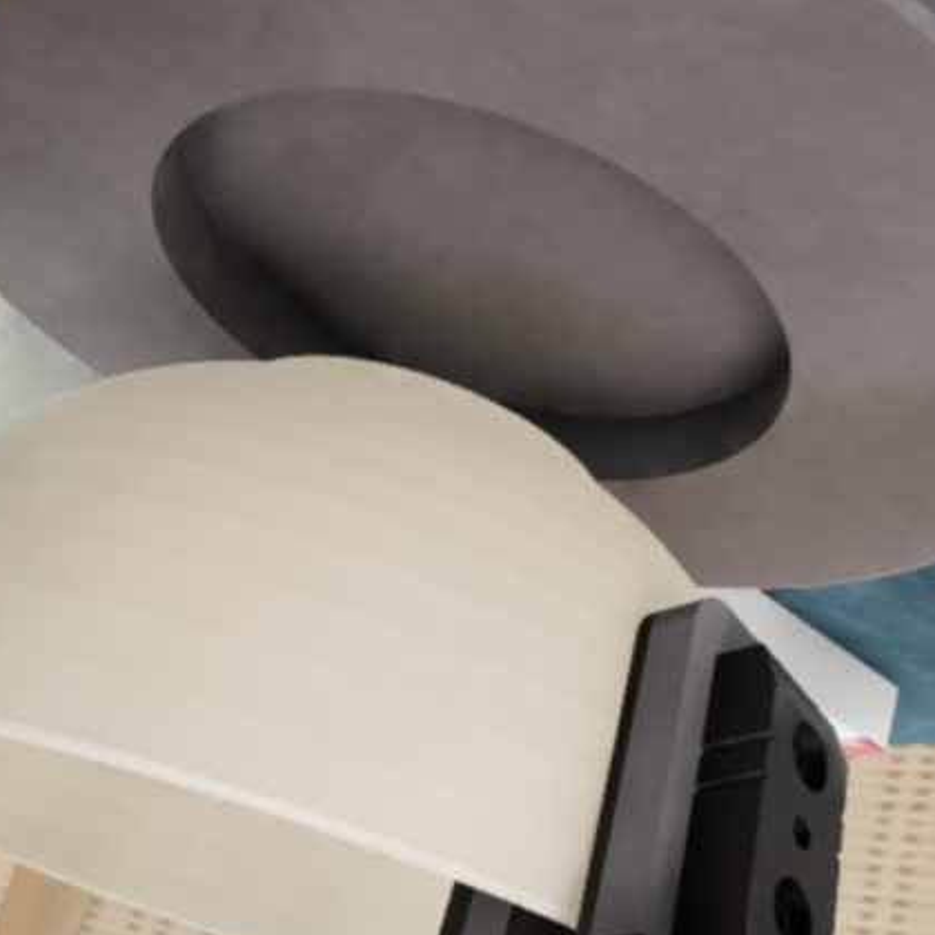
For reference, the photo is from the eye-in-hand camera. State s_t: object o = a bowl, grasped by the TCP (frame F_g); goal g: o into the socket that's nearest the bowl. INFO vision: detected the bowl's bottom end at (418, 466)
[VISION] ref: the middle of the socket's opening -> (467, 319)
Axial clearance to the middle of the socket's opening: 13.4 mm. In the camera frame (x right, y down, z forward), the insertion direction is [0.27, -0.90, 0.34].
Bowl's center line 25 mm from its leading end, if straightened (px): (359, 640)

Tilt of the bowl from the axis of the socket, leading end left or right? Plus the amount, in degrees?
1 deg right
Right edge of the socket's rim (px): (769, 428)

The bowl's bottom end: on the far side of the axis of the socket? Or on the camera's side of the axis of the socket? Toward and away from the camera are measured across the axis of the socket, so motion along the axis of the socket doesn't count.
Far side

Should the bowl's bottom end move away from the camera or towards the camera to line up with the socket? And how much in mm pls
16.9 mm towards
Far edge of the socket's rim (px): (424, 446)
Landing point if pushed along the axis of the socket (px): (448, 379)
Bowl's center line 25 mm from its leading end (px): (356, 639)
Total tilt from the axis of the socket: 1 deg
